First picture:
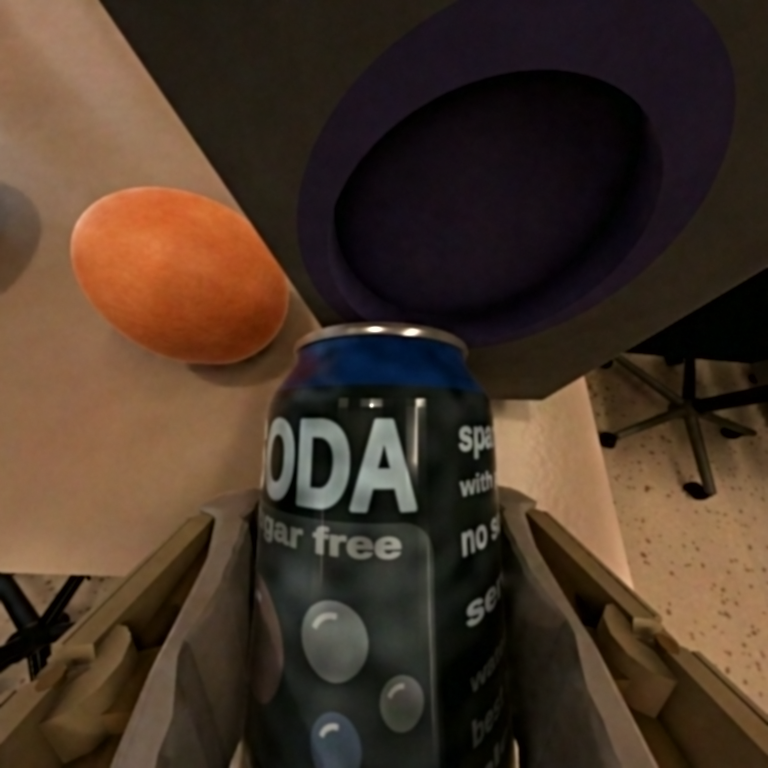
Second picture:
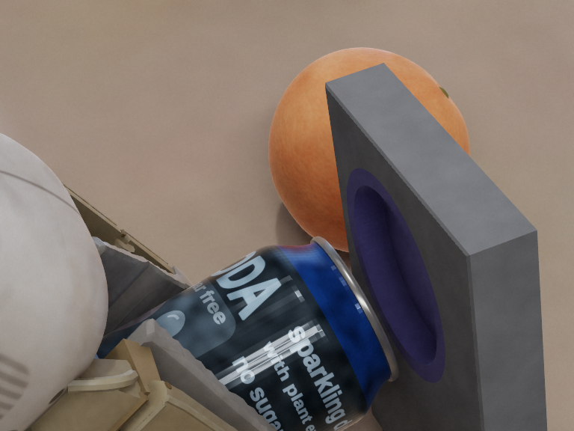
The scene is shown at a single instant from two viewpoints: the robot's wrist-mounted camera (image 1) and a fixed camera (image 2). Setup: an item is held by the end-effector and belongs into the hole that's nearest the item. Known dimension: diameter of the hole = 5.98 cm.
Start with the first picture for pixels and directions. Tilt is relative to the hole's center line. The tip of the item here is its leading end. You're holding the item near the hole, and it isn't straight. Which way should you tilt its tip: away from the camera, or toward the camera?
away
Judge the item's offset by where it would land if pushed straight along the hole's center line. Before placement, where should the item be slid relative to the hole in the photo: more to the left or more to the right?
It should be slid more to the right.
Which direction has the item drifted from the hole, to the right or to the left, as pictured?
It has drifted to the left.
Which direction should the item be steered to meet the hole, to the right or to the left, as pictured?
It should be steered to the right.
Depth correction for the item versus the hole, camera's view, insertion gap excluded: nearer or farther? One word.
nearer
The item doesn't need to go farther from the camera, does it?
No, it doesn't.
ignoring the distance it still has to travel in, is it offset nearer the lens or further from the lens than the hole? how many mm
further from the lens, 28.3 mm
